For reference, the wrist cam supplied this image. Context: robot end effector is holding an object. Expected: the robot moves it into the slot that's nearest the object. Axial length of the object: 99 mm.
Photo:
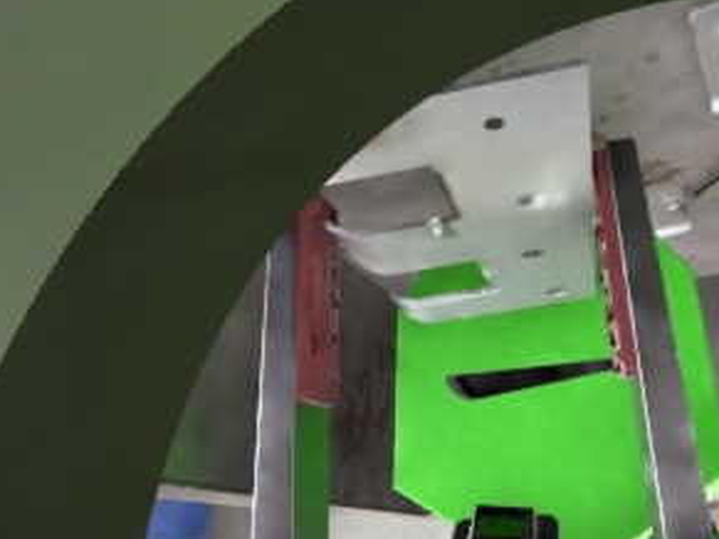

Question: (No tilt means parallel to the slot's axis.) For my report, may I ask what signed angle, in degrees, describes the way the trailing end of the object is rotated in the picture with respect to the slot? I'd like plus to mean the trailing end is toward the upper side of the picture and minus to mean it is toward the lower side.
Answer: -2°
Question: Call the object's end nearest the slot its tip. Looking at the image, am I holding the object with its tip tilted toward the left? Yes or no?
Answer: Yes
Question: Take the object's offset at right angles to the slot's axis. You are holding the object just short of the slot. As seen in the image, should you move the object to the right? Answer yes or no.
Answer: Yes
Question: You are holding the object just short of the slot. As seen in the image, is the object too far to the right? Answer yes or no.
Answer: No
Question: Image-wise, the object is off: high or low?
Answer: High
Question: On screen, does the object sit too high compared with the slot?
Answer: Yes
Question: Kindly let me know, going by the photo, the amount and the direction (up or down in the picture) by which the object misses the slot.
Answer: Up, 13.7 mm
